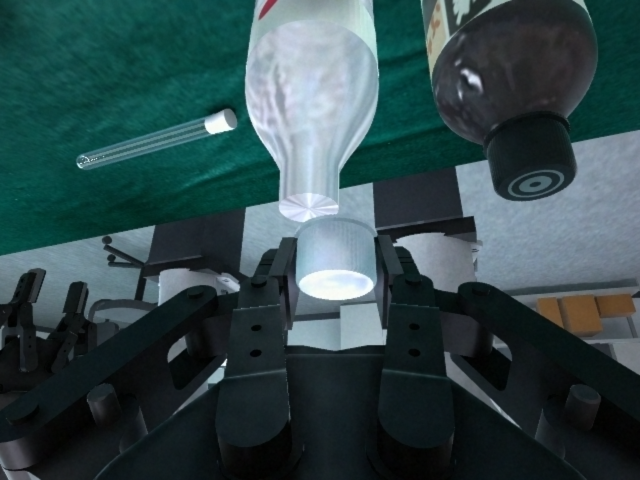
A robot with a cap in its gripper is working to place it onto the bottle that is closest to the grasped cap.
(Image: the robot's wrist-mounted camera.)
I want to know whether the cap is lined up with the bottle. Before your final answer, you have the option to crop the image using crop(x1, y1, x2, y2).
crop(240, 140, 440, 340)
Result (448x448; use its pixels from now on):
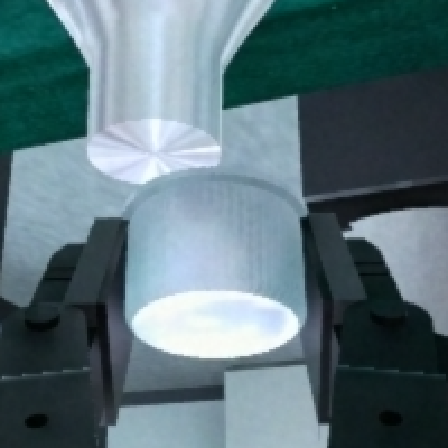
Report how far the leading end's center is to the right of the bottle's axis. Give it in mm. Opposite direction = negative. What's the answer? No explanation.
+12
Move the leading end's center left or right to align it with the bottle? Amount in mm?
12 mm left
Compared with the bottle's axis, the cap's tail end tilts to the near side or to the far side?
near side
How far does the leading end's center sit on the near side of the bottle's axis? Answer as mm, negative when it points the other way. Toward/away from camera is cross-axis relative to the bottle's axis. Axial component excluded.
0
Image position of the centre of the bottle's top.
x=154, y=155
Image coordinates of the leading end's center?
x=214, y=218
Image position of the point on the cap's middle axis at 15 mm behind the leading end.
x=214, y=290
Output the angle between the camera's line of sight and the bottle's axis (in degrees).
62
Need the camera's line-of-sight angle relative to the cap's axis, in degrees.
59
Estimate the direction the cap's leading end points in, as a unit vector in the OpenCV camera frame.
[0.02, -0.86, 0.51]
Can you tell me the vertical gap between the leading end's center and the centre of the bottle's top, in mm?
13
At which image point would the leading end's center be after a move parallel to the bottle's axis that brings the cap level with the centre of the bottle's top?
x=214, y=154
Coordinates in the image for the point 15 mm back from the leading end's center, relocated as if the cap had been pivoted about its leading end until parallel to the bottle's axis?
x=215, y=294
